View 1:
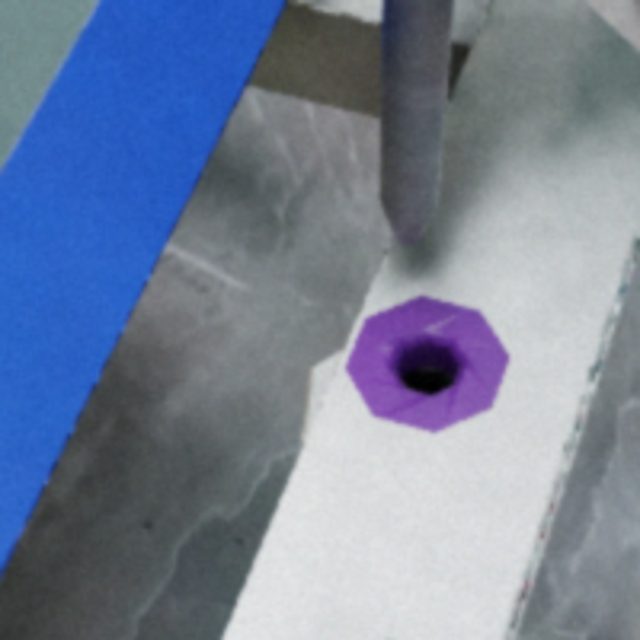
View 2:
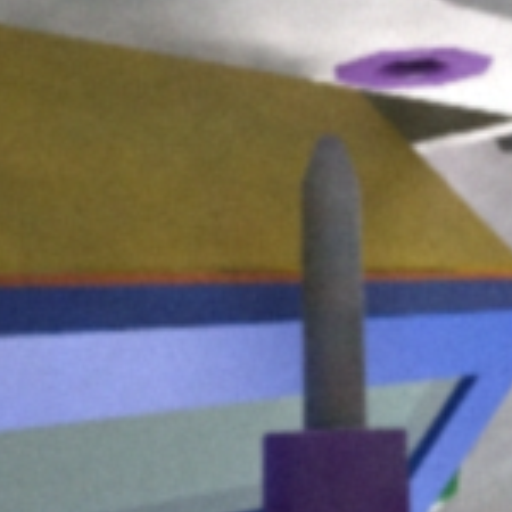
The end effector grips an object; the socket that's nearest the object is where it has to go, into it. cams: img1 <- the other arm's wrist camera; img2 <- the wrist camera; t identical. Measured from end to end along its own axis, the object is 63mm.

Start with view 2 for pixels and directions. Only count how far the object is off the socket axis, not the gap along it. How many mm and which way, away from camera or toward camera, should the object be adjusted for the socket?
2.8 mm away from the camera.
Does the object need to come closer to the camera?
No.
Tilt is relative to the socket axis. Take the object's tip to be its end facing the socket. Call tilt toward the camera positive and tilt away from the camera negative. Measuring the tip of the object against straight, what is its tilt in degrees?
-6°
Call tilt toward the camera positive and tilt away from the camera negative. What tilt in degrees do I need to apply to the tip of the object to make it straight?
+6°
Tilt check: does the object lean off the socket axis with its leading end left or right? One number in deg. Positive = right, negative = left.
+1
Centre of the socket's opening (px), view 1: (427, 362)
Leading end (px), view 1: (406, 239)
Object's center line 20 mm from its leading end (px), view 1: (416, 39)
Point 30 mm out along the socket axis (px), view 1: (423, 104)
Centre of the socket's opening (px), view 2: (412, 69)
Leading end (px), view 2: (329, 136)
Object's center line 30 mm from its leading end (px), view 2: (335, 452)
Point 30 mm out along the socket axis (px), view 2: (435, 361)
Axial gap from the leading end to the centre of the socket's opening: 7.3 mm
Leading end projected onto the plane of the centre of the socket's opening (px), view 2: (325, 68)
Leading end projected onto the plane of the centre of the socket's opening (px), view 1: (408, 292)
